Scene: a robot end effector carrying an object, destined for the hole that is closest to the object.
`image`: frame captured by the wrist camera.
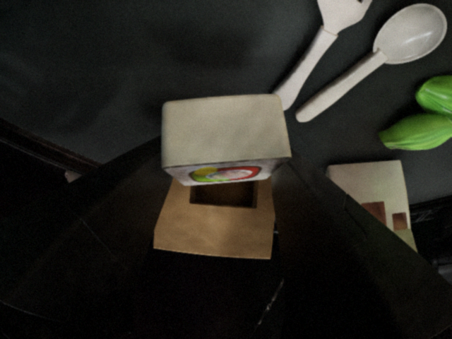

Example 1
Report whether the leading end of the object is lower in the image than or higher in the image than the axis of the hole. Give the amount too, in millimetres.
Higher, 10.7 mm
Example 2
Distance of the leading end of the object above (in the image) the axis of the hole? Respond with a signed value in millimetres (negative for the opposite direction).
+10.7
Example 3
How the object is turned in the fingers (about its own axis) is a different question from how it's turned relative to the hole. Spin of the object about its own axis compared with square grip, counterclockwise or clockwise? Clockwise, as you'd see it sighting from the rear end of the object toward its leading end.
Counterclockwise
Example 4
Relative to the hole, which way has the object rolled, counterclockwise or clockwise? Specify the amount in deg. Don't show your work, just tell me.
Counterclockwise, 9°
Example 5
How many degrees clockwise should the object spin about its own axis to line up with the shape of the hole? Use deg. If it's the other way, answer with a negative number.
+9
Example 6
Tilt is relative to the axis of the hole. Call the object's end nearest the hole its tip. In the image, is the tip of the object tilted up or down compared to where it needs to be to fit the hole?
down
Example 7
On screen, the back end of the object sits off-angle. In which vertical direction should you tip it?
Down
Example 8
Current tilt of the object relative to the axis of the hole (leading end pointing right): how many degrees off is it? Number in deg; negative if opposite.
0
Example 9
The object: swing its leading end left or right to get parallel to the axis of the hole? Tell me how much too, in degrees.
0°
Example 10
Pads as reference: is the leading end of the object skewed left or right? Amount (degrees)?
Right, 1°
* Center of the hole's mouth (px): x=224, y=186
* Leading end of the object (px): x=223, y=159
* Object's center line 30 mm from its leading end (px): x=222, y=134
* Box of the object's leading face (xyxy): [182, 134, 266, 186]
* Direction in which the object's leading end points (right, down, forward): [-0.01, 0.21, 0.98]
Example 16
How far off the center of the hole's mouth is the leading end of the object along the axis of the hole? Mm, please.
Hard to tell when looking along the axis: about 16 to 30 mm. A look from the side would help.
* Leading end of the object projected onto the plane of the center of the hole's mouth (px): x=224, y=167
